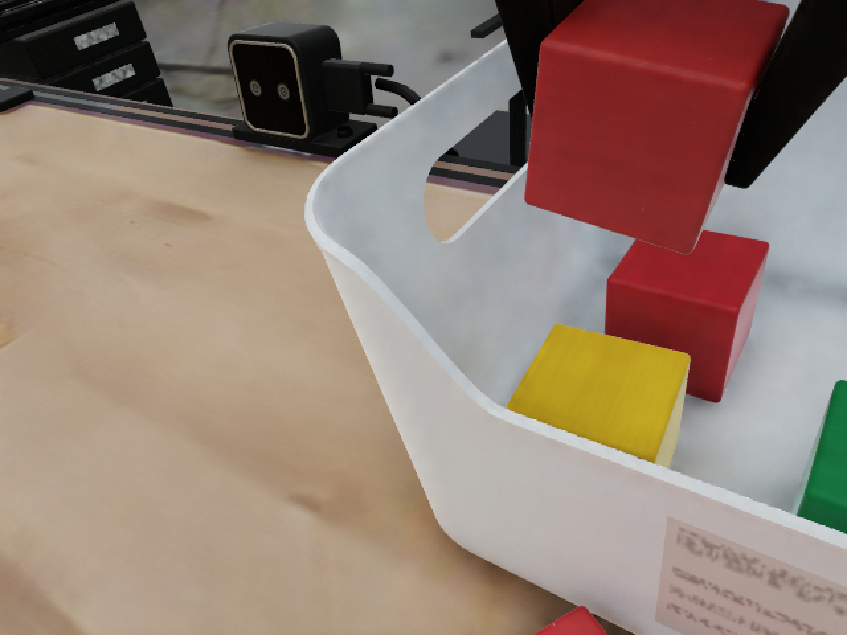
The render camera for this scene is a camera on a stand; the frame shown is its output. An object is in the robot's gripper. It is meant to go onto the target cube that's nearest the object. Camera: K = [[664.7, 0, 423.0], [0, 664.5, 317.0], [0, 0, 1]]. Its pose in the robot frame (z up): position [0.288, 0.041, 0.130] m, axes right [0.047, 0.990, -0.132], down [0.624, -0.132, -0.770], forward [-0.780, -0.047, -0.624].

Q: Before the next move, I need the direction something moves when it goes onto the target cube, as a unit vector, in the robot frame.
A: [0.00, 0.00, -1.00]
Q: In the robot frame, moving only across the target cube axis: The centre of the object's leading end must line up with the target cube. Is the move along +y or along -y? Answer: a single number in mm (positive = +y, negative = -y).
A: -8.0
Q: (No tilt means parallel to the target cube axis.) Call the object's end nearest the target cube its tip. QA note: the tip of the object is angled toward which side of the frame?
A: Left
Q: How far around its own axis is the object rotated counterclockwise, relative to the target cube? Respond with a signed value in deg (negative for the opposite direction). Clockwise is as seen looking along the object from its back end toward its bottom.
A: -2
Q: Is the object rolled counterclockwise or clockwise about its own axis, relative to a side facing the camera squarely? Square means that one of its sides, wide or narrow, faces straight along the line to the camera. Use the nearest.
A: clockwise
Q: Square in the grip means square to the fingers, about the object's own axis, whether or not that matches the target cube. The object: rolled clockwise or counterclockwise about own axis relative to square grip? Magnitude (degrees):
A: 1° clockwise
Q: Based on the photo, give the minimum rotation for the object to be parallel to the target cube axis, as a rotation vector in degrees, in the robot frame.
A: [6, -8, 0]
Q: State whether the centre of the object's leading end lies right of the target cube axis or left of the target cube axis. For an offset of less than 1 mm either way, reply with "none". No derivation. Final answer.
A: right
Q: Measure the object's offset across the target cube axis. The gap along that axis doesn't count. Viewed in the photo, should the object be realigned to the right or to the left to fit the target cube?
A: Left
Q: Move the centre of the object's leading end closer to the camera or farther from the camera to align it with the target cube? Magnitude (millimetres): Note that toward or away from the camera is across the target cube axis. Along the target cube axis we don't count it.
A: 15.2 mm closer
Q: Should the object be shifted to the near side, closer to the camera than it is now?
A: Yes
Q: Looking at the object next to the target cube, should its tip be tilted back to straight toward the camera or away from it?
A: Its tip should be tilted back toward the camera.
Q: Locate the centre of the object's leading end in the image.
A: (629, 185)
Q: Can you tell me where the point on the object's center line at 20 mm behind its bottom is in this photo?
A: (654, 83)
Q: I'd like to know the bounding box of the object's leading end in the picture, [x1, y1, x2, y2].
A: [521, 126, 733, 259]
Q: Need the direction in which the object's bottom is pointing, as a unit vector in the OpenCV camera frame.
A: [0.02, 0.68, 0.73]
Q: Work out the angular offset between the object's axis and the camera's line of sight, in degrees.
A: 56
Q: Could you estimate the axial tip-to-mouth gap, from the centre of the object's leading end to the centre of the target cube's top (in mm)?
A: 36.2
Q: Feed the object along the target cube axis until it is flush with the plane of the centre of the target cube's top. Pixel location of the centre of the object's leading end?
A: (619, 333)
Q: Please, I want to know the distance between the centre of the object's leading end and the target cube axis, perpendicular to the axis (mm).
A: 15.6
